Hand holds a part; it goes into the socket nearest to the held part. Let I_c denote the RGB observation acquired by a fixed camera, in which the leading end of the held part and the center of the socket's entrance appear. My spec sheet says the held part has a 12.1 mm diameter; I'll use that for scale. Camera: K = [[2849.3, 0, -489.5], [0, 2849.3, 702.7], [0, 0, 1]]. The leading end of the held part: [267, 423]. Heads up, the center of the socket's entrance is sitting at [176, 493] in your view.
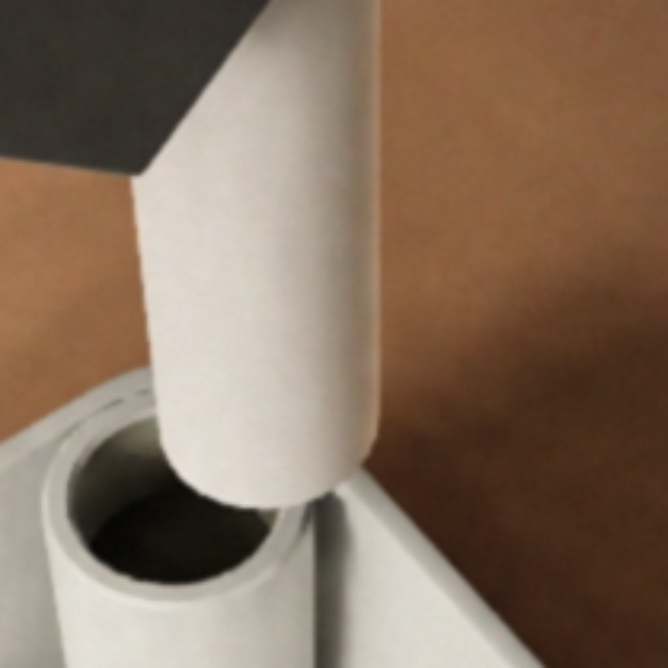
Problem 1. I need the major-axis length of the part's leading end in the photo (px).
219 px

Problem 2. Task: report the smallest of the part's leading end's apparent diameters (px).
172 px

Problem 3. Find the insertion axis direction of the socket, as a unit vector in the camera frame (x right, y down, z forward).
[0.24, 0.48, 0.84]

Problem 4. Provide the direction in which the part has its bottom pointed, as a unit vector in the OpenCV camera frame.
[0.25, 0.49, 0.83]

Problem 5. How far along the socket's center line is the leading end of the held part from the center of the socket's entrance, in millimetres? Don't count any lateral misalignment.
8.8 mm

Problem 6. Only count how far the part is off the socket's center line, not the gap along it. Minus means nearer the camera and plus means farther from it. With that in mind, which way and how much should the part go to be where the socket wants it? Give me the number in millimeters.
+1.4 mm

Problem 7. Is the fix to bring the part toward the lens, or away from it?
Away from the lens, 1.4 mm.

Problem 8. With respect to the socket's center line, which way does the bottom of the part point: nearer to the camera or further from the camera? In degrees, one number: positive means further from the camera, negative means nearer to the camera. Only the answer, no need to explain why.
-1

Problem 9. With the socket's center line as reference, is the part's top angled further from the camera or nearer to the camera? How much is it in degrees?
further, 1°
